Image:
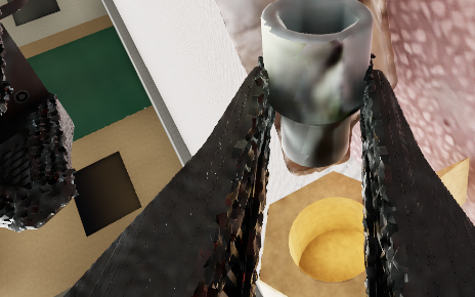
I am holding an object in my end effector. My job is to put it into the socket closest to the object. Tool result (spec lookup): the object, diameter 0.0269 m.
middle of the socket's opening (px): [333, 235]
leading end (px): [315, 144]
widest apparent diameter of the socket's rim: 93 px
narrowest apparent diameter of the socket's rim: 84 px
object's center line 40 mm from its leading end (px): [317, 23]
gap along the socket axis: 42.5 mm
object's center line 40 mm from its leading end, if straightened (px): [291, 28]
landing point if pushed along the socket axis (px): [332, 229]

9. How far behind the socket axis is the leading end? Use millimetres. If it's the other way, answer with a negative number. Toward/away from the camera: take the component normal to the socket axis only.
2.3

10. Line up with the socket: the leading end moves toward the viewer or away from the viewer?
toward
